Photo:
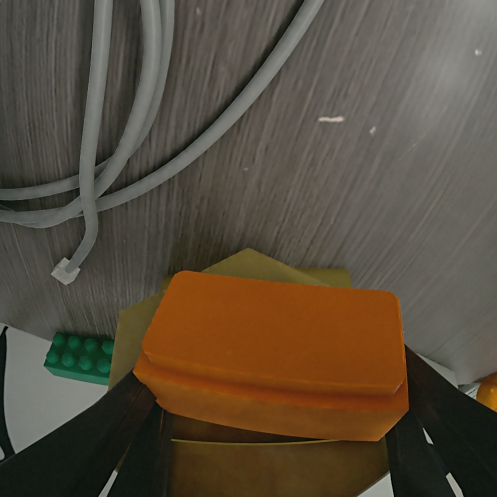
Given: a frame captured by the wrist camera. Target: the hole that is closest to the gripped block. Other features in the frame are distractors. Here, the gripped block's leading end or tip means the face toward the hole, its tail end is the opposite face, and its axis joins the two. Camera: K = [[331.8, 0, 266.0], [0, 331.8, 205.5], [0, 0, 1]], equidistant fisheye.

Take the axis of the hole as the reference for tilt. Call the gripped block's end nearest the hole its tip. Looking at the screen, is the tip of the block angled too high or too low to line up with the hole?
Too low
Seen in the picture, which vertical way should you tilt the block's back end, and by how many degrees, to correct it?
Down, 15°
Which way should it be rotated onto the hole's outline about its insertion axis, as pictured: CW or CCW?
CCW
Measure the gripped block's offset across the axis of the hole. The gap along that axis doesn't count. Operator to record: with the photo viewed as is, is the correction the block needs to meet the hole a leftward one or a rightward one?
Leftward
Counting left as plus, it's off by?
-9.8 mm
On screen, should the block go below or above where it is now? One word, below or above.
below
